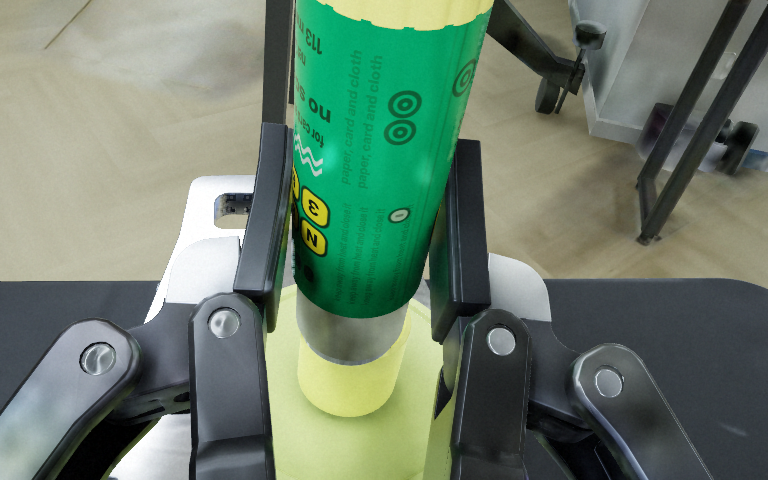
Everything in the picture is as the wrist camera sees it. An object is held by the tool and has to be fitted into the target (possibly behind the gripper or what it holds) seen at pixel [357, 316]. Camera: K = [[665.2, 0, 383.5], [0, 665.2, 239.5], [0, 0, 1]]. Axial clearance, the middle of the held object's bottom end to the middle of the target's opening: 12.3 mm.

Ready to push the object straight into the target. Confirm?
No. Tilt the object's rear end 6° away from the camera, pivoting on its leading end. Move the object 1.9 mm right and 13.6 mm away from the camera. Then push it straight in.
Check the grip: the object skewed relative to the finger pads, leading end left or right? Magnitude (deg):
0°
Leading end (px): [349, 324]
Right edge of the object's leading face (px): [396, 332]
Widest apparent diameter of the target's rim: 98 px
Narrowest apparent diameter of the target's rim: 74 px
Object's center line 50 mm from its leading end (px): [368, 184]
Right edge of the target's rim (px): [406, 325]
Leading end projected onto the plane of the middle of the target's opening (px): [343, 353]
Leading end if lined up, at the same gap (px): [363, 287]
